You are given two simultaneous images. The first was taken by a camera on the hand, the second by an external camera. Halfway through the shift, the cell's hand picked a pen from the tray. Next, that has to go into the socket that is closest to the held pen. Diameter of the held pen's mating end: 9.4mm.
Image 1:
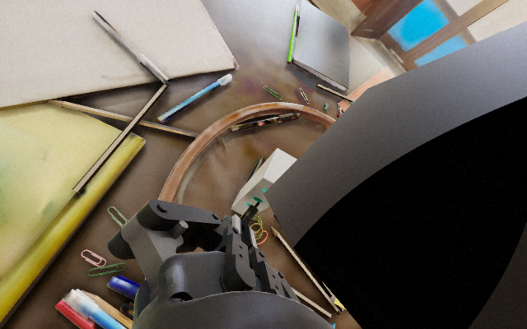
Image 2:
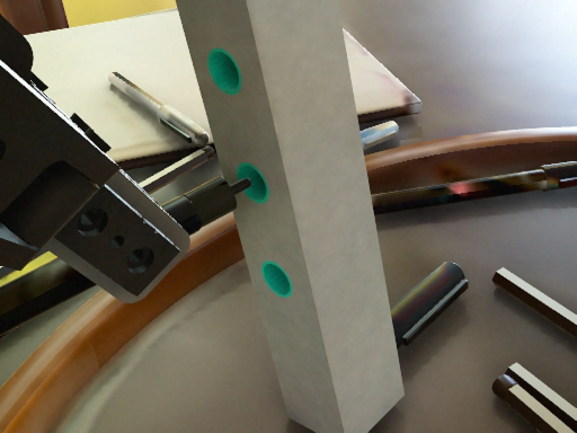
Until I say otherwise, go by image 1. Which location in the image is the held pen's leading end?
[259, 202]
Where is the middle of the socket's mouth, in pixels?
[257, 199]
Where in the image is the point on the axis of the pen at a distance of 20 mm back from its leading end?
[246, 218]
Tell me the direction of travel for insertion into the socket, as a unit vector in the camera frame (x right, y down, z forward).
[0.39, -0.80, 0.45]
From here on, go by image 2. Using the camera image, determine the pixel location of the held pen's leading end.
[250, 180]
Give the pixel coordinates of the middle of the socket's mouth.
[252, 183]
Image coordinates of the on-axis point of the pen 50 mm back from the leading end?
[72, 272]
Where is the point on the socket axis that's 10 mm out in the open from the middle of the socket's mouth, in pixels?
[224, 200]
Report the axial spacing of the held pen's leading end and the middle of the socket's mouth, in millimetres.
1.9 mm
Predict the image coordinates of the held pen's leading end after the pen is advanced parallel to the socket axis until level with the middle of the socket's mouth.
[255, 177]
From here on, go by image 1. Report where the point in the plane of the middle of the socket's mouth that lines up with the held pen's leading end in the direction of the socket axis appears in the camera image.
[260, 200]
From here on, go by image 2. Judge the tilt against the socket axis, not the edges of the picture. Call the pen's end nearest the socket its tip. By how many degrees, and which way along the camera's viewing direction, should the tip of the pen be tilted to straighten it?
13° away from the camera
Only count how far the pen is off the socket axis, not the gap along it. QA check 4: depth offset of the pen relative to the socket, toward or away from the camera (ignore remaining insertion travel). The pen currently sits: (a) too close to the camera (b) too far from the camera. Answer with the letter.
a
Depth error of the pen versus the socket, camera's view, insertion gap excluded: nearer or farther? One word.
nearer
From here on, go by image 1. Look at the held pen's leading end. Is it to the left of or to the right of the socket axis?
Right
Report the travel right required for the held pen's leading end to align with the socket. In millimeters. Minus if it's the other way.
-2.3
